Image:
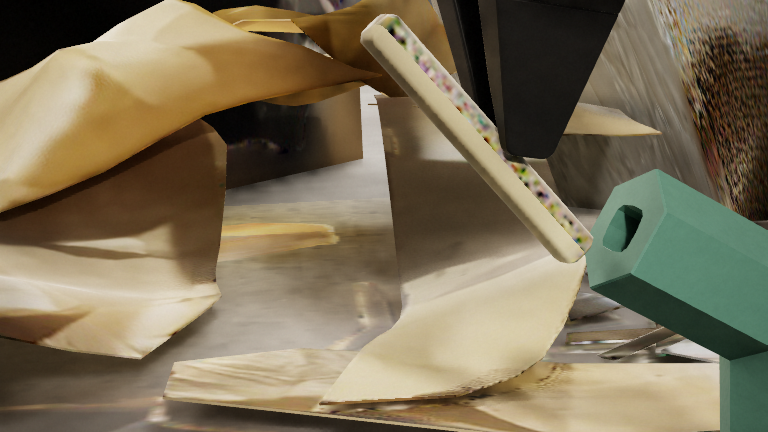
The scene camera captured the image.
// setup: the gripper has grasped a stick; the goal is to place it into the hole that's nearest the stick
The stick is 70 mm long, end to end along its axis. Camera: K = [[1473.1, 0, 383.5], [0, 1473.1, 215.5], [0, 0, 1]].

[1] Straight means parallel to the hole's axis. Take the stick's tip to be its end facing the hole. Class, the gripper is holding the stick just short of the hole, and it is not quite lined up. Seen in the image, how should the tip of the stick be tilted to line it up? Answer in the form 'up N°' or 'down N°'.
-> up 19°
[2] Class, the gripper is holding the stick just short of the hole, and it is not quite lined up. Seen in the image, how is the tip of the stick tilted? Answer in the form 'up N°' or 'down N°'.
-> down 19°
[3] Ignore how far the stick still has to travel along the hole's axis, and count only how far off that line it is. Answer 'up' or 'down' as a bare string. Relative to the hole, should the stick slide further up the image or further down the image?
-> up
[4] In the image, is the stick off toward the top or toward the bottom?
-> Bottom
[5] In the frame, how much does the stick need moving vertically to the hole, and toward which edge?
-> 9.5 mm, toward the top edge
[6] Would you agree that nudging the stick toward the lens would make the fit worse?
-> No
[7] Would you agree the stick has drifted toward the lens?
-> No
